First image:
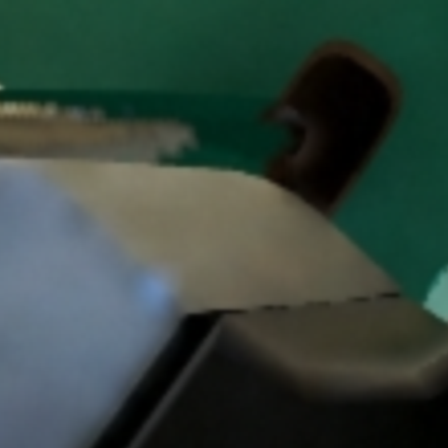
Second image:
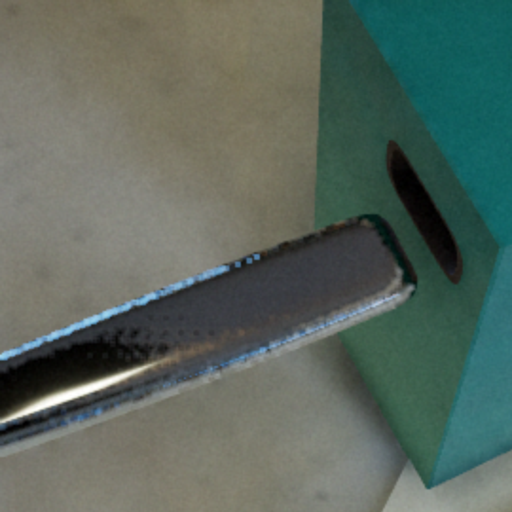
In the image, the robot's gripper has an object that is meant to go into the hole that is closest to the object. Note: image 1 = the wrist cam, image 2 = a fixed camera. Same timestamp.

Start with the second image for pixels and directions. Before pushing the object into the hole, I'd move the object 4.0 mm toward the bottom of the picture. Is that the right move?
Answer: No. That move goes the wrong way. Tilt the object's back end 5 degrees toward the viewer, pivoting on its leading end. Move the object 4.0 mm toward the top of the picture. Then guide it straight in.
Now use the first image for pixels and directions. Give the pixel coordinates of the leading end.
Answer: (263, 166)
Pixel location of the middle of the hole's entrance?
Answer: (313, 144)
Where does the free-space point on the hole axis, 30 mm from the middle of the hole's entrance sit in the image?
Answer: (201, 177)
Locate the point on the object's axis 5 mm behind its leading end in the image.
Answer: (244, 167)
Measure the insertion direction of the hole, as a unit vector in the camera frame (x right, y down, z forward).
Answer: [0.40, 0.09, 0.91]
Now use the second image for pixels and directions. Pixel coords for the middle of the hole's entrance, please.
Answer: (423, 212)
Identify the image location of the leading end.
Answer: (403, 251)
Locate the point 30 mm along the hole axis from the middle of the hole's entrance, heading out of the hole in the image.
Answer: (226, 289)
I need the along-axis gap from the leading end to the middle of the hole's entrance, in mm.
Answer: 4.9
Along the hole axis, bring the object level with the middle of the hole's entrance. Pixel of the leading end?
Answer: (434, 239)
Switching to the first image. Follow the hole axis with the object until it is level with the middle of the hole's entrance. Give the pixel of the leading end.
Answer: (280, 161)
